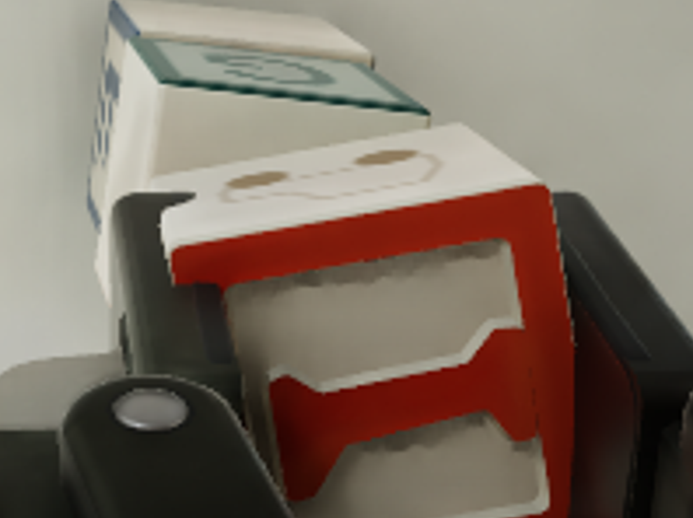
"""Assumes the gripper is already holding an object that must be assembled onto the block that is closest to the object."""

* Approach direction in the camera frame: [-0.06, -0.17, 0.98]
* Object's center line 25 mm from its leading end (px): (377, 381)
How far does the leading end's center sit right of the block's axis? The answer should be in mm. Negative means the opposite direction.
-0.3
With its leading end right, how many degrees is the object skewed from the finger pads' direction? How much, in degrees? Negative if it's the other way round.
2
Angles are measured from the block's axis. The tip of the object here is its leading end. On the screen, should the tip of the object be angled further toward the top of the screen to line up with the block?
Yes
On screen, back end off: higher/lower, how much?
Higher, 3°
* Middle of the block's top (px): (277, 231)
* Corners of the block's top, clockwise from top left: (158, 77), (437, 109), (392, 379), (120, 351)
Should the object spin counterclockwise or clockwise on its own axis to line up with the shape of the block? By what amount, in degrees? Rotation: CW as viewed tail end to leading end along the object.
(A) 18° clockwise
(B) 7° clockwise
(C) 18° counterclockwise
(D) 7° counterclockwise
A
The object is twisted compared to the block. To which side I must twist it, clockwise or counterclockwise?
Clockwise
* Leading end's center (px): (331, 303)
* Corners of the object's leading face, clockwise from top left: (146, 176), (465, 120), (513, 429), (200, 482)
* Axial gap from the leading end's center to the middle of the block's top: 26.9 mm
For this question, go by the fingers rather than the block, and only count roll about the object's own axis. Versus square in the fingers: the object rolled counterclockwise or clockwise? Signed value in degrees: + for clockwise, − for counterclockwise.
-10
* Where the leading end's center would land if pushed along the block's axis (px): (275, 228)
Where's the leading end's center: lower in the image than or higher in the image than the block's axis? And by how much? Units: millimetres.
Higher, 0.3 mm
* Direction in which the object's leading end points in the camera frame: [0.01, -0.12, 0.99]
